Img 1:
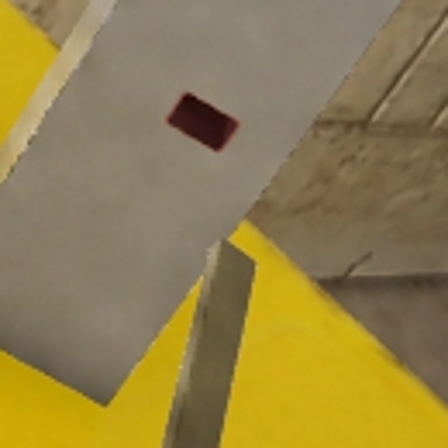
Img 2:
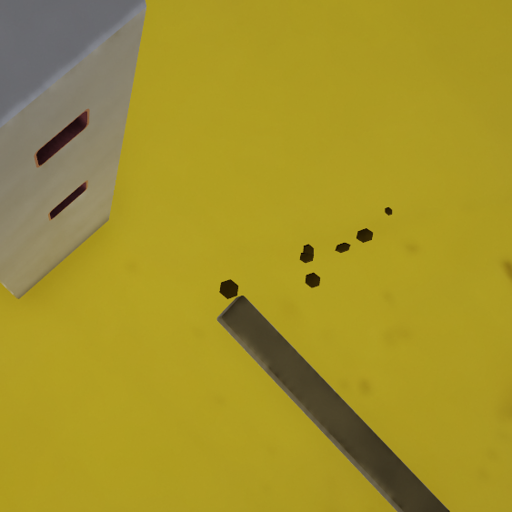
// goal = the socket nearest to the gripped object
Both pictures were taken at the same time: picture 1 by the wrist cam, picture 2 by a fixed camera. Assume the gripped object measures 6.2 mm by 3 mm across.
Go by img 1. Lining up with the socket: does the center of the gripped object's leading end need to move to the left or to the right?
Left
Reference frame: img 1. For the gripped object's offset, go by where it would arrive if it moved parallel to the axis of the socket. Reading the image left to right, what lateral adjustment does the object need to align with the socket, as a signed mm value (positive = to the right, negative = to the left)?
-9 mm
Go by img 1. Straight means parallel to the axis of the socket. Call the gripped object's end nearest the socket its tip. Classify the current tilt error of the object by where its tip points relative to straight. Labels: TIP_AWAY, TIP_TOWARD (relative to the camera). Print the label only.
TIP_TOWARD
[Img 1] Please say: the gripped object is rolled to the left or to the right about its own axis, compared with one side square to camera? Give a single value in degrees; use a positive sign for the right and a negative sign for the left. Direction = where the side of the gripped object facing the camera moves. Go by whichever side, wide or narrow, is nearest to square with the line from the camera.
+29
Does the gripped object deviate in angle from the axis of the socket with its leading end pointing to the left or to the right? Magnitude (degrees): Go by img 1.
1° right
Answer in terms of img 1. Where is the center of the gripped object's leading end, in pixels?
(234, 254)
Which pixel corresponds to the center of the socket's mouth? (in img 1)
(202, 122)
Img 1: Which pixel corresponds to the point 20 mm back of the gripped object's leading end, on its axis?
(212, 352)
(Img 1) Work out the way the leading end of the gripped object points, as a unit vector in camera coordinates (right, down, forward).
[0.14, -0.54, 0.83]
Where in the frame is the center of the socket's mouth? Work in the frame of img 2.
(68, 200)
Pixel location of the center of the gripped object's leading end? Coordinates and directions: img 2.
(229, 306)
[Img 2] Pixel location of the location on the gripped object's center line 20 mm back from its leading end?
(309, 390)
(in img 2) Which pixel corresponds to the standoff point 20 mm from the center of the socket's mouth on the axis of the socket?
(138, 276)
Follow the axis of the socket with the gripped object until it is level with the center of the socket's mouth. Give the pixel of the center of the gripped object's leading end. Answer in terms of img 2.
(98, 169)
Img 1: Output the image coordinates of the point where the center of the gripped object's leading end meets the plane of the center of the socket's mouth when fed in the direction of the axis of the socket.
(259, 130)
